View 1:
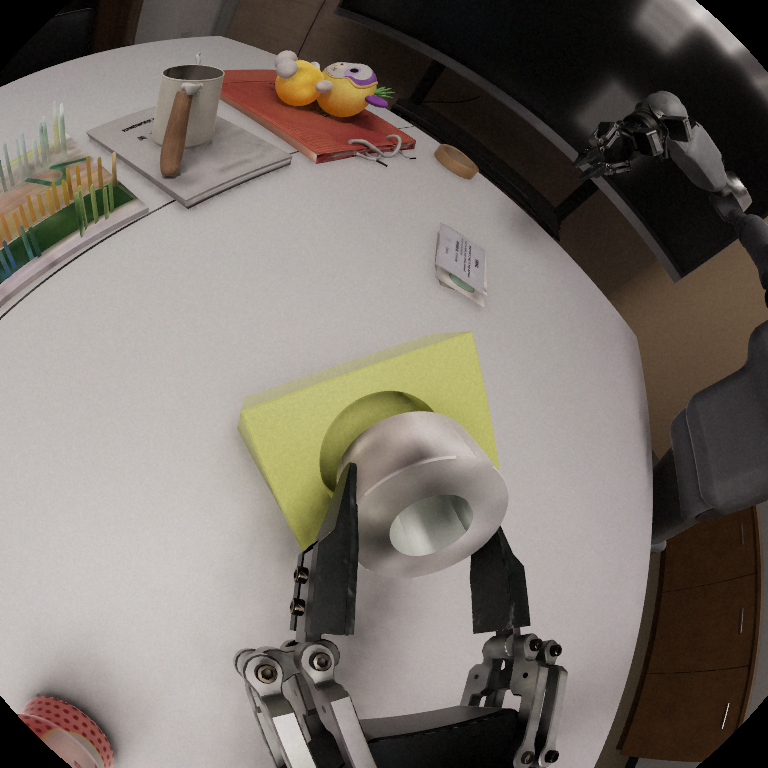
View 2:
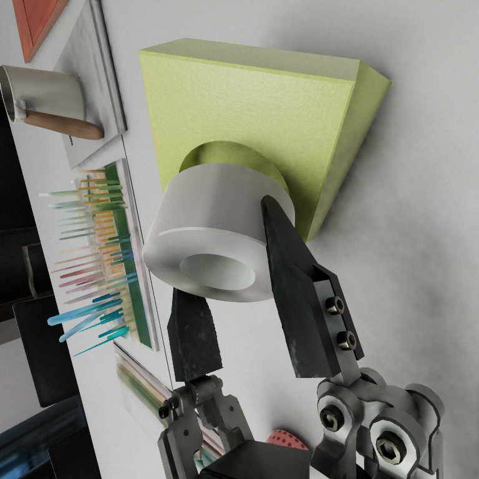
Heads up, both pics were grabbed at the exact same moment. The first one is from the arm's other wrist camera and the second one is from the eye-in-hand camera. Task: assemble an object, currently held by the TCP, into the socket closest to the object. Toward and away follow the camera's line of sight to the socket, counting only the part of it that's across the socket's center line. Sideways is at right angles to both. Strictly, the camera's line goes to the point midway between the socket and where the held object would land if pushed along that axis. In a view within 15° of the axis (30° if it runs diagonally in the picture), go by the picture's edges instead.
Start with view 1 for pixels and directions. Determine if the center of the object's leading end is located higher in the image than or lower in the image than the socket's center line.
lower
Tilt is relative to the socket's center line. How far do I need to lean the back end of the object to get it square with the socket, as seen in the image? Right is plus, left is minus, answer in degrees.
8°
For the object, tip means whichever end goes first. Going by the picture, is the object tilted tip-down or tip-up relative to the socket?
tip-up
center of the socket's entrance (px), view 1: (386, 458)
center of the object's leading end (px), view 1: (408, 474)
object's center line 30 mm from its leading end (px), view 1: (430, 522)
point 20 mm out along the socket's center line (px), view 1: (404, 472)
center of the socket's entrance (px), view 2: (231, 199)
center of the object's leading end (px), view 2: (228, 213)
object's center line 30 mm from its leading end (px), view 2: (218, 268)
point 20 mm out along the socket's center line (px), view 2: (216, 221)
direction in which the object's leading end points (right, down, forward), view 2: [0.12, -0.82, 0.55]
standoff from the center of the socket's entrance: 15.4 mm
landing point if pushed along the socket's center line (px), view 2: (239, 196)
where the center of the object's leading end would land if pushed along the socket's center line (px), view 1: (395, 463)
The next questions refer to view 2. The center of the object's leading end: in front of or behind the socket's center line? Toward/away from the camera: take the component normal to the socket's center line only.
in front
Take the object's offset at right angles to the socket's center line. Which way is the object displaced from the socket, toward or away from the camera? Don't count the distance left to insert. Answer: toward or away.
toward
